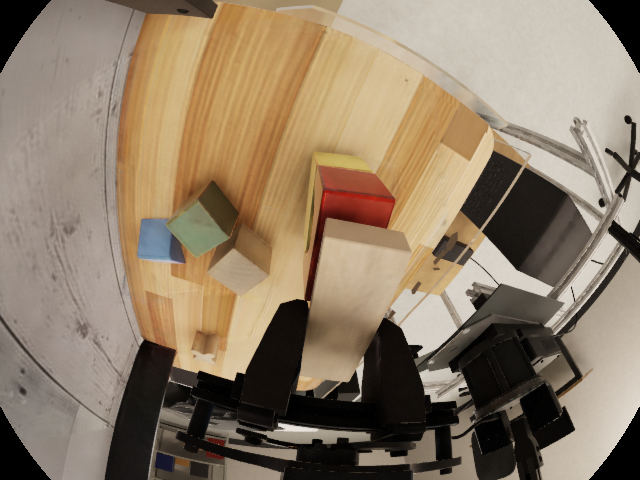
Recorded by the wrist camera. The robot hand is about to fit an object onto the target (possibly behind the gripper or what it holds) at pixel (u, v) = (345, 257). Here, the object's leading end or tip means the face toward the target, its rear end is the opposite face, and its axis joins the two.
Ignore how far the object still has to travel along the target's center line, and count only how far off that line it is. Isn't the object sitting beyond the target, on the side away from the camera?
Yes
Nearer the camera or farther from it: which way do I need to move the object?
Nearer the camera.
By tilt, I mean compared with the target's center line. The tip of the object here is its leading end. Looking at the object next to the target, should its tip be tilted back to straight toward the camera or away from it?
Its tip should be tilted back toward the camera.
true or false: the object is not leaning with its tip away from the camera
false
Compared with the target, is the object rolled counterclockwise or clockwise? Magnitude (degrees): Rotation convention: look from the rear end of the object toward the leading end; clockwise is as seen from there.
0°
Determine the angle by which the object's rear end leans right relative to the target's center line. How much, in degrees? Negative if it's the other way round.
-9
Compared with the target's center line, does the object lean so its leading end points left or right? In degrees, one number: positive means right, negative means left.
9
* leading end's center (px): (341, 309)
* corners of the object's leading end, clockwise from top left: (326, 216), (404, 231), (348, 362), (300, 355)
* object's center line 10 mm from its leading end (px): (340, 326)
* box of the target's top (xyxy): [303, 189, 398, 304]
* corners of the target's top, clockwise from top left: (323, 189), (398, 199), (360, 304), (303, 302)
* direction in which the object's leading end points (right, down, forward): [0.09, -0.51, 0.85]
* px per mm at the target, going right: 2.3
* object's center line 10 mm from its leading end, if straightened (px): (344, 327)
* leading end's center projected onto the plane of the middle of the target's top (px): (337, 291)
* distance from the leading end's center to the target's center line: 21.6 mm
